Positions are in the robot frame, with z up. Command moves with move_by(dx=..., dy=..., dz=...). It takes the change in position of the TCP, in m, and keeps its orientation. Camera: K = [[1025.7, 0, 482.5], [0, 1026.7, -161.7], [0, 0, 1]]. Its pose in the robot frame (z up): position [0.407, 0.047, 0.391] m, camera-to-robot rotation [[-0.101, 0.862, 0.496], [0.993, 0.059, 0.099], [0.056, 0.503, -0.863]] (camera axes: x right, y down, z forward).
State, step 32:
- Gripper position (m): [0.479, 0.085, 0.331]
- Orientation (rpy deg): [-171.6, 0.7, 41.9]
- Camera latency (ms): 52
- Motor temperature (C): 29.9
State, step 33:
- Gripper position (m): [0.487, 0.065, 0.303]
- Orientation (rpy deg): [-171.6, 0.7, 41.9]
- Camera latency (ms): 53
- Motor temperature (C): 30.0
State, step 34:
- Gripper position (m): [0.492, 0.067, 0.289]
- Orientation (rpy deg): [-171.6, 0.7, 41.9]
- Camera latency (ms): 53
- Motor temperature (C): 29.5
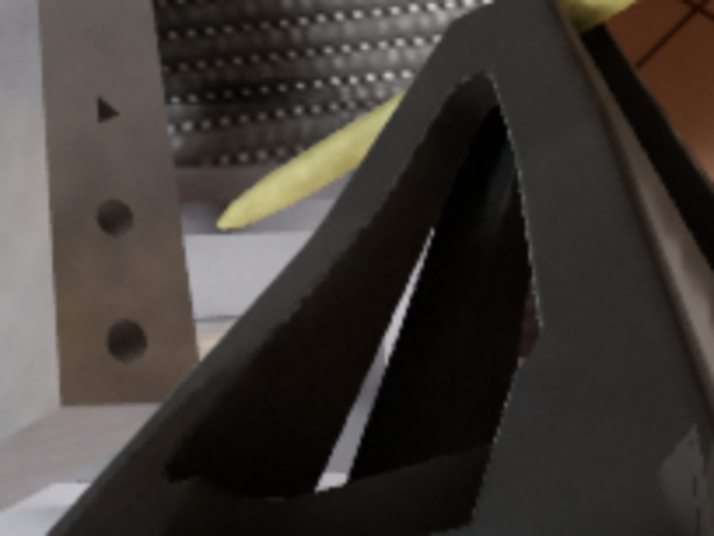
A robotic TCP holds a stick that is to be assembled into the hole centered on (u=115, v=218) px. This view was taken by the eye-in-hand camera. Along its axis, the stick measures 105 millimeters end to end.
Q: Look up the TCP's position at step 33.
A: [0.487, 0.065, 0.303]
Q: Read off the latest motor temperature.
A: 29.5 C
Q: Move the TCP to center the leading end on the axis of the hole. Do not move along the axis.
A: move_by(dx=-0.004, dy=-0.003, dz=-0.007)
